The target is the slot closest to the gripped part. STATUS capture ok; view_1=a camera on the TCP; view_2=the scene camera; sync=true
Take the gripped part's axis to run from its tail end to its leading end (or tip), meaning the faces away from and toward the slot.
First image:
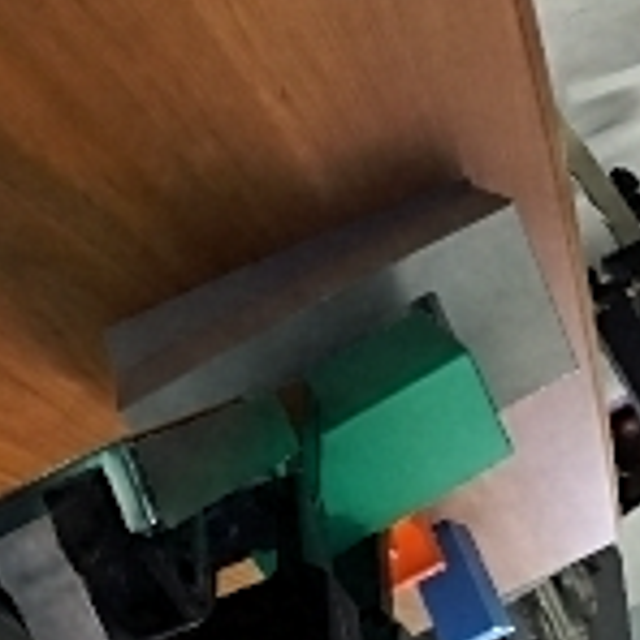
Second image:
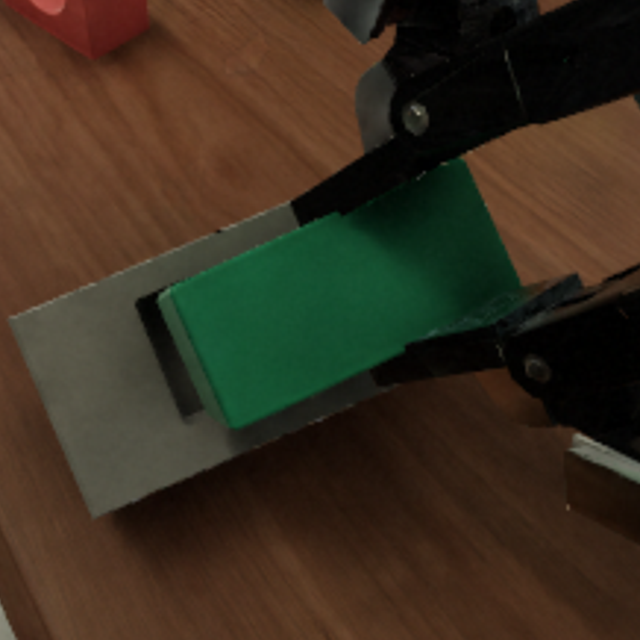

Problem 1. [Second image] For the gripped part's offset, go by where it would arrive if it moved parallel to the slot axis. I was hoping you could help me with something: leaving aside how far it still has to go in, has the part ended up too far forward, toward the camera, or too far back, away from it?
back
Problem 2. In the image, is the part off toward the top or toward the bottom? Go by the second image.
Top
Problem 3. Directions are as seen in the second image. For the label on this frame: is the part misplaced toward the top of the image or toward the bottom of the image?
Top
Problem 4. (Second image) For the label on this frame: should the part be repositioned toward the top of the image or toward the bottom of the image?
Bottom
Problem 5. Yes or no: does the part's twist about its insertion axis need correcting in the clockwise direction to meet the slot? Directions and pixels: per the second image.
Yes
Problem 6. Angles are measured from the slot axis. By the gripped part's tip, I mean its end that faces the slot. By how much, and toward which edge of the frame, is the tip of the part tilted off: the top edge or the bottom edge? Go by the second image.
3° toward the bottom edge
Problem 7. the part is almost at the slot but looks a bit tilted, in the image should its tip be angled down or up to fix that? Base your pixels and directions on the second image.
its tip should be angled up.
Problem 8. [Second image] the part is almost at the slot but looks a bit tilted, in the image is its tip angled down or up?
its tip is angled down.
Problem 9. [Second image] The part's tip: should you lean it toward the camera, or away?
toward
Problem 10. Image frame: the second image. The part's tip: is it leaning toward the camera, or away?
away
